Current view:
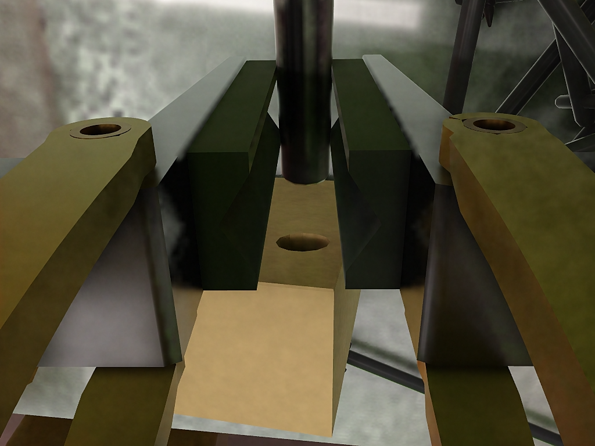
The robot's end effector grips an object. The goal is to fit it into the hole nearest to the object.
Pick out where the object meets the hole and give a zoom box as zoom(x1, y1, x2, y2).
zoom(190, 0, 470, 280)
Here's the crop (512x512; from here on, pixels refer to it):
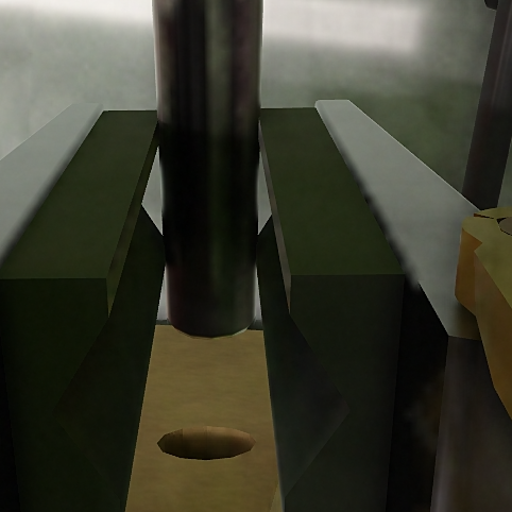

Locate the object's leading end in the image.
[211, 324]

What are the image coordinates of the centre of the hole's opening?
[206, 442]

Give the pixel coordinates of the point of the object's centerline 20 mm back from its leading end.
[209, 195]

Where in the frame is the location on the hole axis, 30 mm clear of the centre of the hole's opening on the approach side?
[204, 244]

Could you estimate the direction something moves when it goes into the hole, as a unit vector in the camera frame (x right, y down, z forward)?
[0.02, 0.91, 0.40]

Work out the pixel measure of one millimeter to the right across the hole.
6.7

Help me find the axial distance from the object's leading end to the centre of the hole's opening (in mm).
17.9

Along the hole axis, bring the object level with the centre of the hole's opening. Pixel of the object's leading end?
[212, 437]

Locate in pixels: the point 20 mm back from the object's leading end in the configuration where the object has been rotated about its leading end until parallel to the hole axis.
[209, 182]

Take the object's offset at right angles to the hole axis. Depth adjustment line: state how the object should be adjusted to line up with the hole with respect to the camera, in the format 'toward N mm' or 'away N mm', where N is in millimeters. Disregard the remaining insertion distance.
toward 1.7 mm

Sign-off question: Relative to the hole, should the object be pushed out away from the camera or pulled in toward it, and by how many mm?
In toward the camera, 1.7 mm

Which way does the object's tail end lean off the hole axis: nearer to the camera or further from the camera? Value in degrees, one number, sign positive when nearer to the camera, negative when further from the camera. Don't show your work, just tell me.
14.8

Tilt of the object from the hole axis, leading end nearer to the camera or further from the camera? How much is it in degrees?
14.8° further
